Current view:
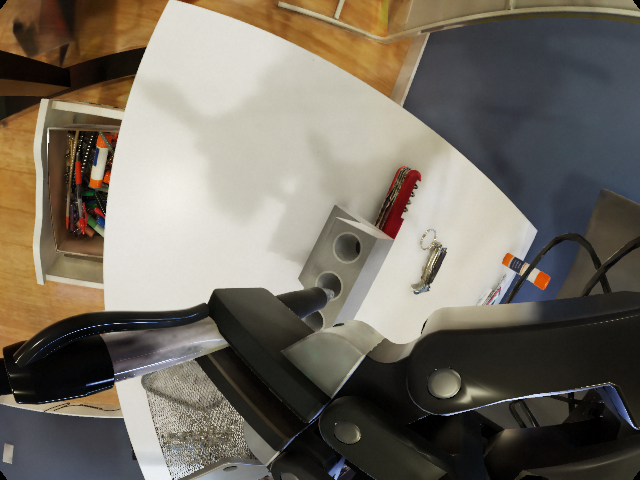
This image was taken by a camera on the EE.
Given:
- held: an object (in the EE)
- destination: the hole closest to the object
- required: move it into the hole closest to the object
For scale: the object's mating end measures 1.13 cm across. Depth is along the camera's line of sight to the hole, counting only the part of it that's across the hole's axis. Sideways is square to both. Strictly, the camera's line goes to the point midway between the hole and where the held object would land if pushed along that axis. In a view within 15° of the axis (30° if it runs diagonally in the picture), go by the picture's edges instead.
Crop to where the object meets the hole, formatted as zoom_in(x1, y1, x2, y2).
zoom_in(270, 260, 370, 360)
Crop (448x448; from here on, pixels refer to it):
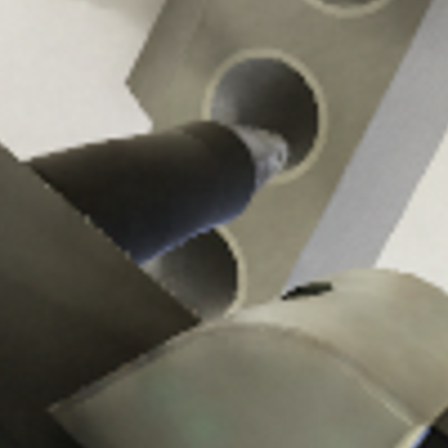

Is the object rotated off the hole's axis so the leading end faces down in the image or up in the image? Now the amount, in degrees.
0°

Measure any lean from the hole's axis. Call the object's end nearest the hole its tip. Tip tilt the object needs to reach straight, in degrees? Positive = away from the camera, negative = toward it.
-5°

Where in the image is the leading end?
(271, 150)

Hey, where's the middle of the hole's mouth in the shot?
(263, 116)

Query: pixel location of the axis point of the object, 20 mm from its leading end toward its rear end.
(204, 173)

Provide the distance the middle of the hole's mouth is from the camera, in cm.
14.6 cm

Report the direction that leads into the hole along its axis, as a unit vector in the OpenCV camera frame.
[0.46, 0.02, 0.89]

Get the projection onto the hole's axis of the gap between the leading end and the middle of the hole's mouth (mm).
0.6

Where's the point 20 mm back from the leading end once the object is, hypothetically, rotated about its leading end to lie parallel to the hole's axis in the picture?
(190, 179)

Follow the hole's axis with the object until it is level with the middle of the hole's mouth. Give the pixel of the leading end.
(273, 149)
